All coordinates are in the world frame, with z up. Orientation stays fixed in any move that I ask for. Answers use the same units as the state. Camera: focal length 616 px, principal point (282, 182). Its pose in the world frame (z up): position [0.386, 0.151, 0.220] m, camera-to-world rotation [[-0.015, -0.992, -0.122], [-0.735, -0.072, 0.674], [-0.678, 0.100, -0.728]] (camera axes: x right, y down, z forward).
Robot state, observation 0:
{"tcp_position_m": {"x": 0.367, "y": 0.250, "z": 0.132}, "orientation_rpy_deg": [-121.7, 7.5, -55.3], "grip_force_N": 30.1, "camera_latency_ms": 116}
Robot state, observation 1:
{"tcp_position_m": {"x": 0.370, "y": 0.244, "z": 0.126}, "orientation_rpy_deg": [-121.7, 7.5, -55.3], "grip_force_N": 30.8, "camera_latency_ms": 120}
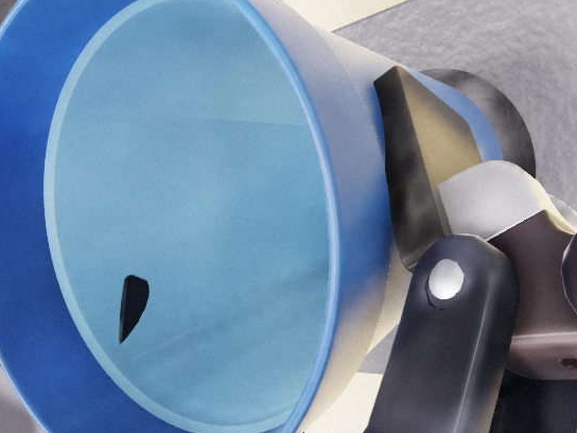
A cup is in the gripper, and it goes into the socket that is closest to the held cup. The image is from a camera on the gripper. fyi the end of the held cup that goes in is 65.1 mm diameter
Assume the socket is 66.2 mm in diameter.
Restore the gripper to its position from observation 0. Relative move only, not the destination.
{"x": -0.003, "y": 0.006, "z": 0.006}
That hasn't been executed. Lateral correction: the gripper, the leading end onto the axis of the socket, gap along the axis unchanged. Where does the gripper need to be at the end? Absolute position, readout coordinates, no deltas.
{"x": 0.370, "y": 0.245, "z": 0.126}
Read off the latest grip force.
30.8 N
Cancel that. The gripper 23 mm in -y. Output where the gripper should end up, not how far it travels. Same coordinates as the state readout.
{"x": 0.370, "y": 0.221, "z": 0.126}
